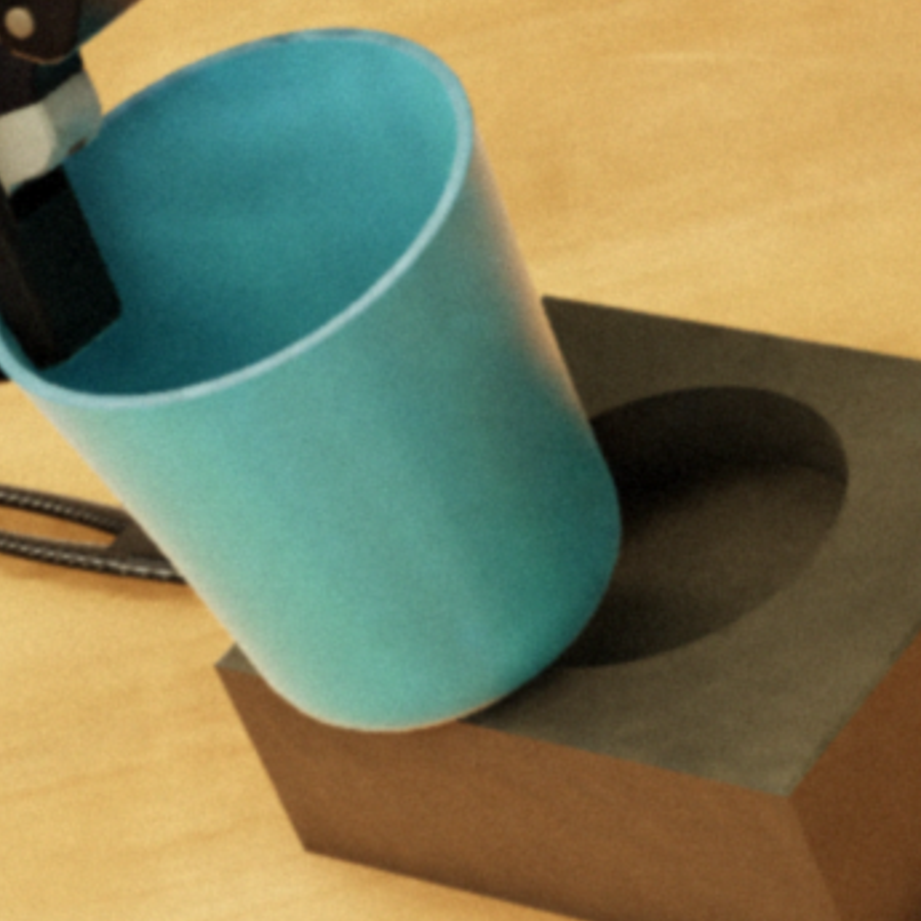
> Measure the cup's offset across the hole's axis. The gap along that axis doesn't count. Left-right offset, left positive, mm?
31.7 mm
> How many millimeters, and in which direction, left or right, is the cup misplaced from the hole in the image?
31.7 mm, left
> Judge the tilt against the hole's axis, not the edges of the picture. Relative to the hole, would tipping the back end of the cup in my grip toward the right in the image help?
Yes
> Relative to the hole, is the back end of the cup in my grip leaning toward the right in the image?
No
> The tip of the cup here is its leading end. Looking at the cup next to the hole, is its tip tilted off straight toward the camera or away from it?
Its tip is tilted off away from the camera.
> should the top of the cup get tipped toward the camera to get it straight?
no
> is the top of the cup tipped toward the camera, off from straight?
yes
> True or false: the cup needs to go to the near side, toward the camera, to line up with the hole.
False
